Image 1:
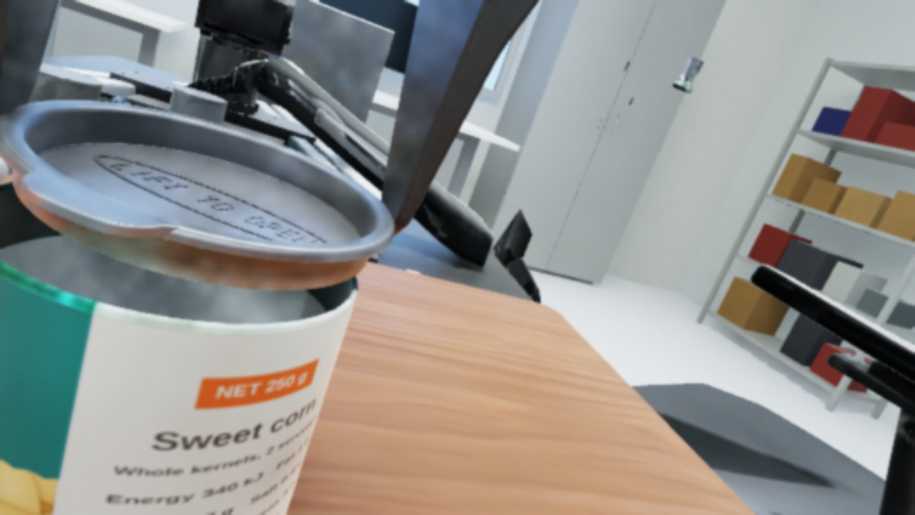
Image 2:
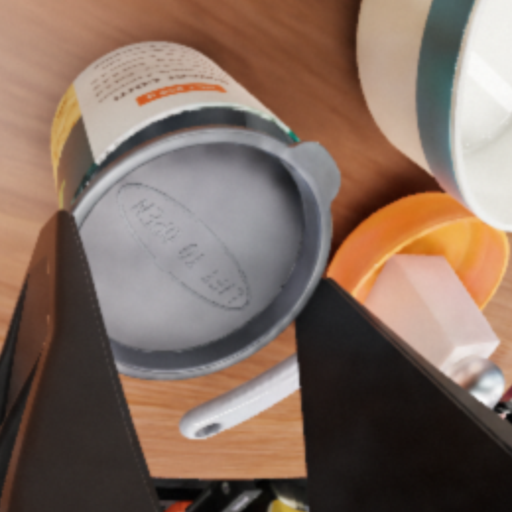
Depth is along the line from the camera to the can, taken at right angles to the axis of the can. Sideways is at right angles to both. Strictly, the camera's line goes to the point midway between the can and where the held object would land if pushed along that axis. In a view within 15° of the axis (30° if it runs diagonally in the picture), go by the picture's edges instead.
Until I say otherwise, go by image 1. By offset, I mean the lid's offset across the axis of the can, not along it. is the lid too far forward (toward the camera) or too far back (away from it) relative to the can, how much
too far back, 3 mm
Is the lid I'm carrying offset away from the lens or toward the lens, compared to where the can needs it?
It's offset away from the lens.
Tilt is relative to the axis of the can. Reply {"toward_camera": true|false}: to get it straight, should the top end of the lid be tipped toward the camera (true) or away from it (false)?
{"toward_camera": false}
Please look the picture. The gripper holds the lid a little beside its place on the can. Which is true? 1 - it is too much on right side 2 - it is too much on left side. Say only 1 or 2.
1
